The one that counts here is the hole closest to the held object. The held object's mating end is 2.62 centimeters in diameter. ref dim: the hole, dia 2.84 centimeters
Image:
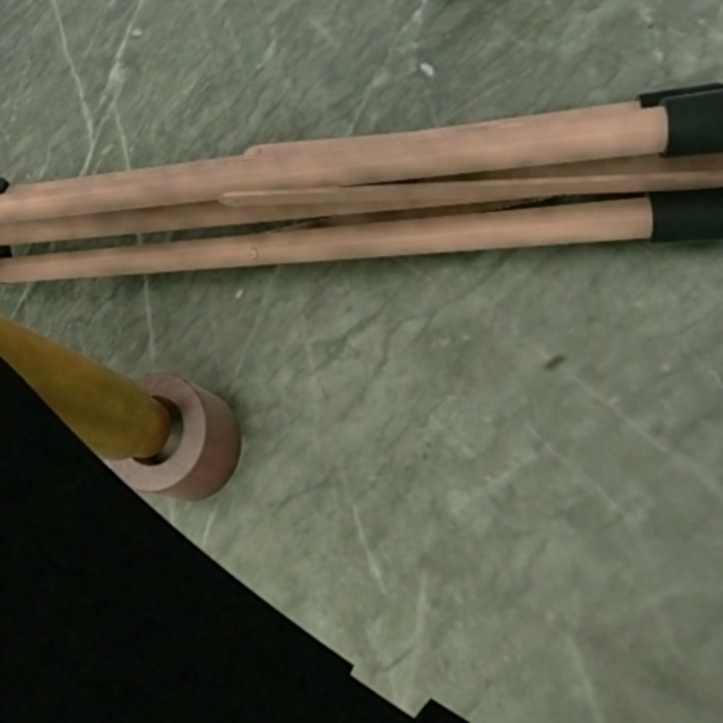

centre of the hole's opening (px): [152, 430]
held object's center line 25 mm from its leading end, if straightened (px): [110, 414]
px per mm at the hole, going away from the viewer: 2.1

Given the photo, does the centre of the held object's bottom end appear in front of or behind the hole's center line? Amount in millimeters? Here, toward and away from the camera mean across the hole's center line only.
2 mm behind

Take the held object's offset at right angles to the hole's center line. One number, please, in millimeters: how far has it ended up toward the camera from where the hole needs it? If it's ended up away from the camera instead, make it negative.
-2 mm
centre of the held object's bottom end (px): [145, 428]
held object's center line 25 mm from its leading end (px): [113, 416]
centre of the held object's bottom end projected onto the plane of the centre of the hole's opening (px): [149, 429]

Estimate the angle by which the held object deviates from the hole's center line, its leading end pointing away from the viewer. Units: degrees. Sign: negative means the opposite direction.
3

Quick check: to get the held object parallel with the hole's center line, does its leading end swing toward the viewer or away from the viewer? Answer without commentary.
toward
